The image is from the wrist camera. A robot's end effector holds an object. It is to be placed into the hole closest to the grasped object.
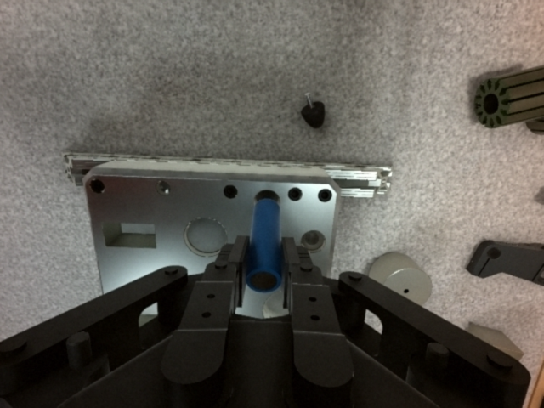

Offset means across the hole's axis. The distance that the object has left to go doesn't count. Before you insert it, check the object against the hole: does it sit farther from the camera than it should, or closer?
Farther
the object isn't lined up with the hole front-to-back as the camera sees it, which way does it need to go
forward, toward the camera
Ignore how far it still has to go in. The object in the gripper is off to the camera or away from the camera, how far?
Away from the camera, 2.0 mm.
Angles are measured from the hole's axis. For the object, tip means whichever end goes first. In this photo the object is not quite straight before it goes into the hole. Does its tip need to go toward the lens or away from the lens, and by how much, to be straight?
Away from the lens, 15°
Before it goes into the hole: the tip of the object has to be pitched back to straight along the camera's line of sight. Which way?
Away from the lens
